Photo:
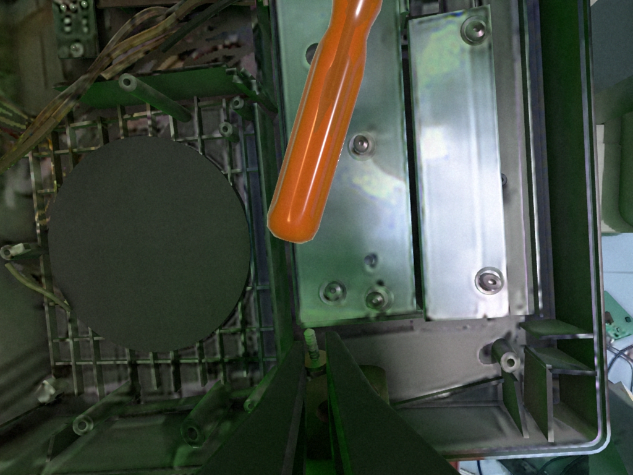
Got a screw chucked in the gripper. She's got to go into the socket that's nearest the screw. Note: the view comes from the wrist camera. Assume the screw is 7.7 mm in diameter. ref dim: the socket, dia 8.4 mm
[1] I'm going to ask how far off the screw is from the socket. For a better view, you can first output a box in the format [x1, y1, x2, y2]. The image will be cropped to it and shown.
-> [250, 270, 400, 420]
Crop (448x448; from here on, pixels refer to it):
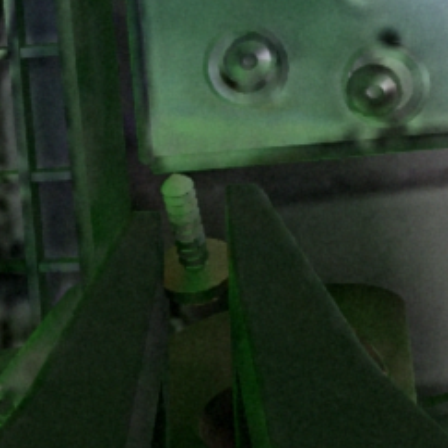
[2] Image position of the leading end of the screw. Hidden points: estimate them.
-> [200, 286]
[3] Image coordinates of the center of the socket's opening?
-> [240, 417]
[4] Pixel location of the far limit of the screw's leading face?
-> [191, 262]
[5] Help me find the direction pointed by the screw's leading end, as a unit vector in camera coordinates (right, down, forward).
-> [0.19, 0.91, 0.36]
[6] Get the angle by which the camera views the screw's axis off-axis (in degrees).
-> 51°
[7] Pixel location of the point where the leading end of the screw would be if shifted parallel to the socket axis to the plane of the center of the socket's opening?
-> [236, 386]
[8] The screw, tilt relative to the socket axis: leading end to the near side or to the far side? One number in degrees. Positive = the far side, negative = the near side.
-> -1
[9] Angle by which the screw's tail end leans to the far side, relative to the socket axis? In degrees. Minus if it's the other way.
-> +1
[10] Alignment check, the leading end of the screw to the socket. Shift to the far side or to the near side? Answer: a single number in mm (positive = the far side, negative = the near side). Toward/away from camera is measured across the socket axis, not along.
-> -4.0
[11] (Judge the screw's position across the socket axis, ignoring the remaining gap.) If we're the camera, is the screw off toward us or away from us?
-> away from us
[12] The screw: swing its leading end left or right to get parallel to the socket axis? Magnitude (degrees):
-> Right, 5°
